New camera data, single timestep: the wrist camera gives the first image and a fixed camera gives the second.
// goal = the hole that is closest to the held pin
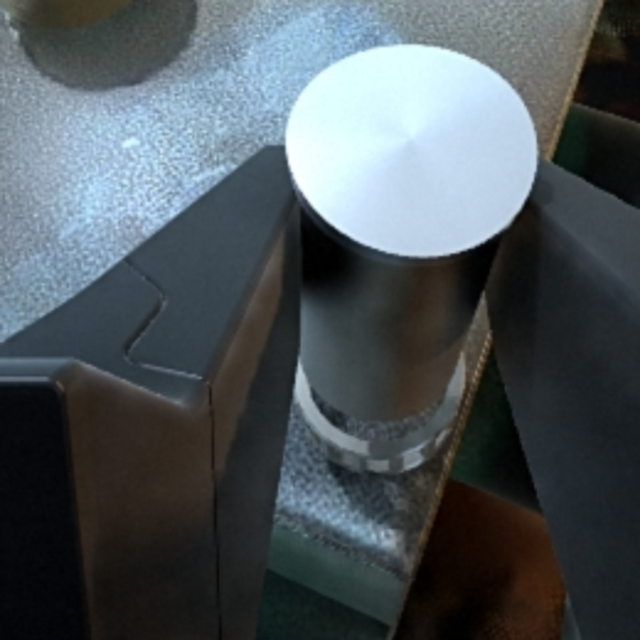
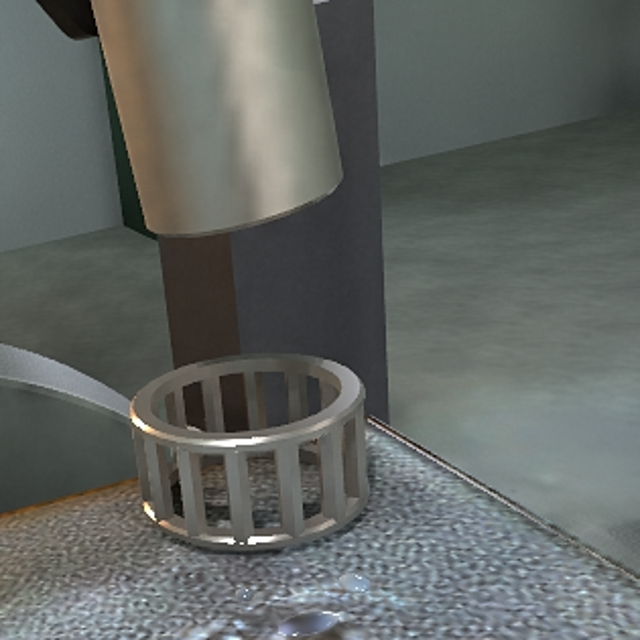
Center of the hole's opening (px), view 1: [377, 366]
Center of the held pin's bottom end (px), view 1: [377, 342]
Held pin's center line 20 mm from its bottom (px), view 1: [389, 270]
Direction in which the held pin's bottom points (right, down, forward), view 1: [-0.02, 0.60, 0.80]
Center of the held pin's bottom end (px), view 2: [242, 204]
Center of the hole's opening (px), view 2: [242, 393]
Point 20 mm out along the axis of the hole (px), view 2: [225, 214]
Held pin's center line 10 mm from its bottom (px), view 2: [222, 109]
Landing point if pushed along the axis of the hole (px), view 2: [258, 385]
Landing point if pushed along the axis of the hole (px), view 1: [377, 384]
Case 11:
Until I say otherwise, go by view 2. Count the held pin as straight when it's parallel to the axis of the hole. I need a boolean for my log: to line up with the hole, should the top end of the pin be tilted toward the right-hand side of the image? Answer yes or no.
yes
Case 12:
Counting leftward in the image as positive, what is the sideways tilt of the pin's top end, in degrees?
6°
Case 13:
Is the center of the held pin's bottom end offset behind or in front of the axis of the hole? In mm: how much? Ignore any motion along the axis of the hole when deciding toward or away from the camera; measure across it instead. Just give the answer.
1.9 mm behind
